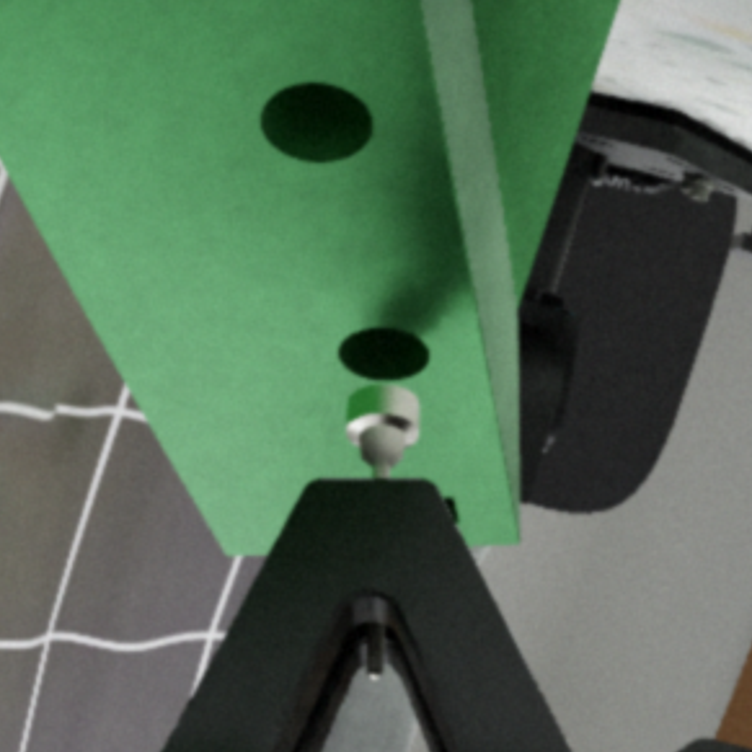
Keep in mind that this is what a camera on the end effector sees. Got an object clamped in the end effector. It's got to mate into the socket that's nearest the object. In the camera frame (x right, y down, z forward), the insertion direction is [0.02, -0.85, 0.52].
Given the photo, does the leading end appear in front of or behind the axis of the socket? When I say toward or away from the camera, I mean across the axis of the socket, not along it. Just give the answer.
In front
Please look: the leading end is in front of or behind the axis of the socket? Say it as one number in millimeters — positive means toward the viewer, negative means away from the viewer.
+2
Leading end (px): (383, 404)
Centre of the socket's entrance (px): (383, 355)
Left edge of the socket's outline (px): (338, 352)
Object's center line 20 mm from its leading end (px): (378, 558)
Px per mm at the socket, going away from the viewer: 4.8
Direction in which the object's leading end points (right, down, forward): [0.00, -0.85, 0.52]
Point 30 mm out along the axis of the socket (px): (372, 578)
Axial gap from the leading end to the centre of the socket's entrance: 8 mm
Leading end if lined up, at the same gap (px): (380, 411)
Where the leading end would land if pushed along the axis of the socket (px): (386, 347)
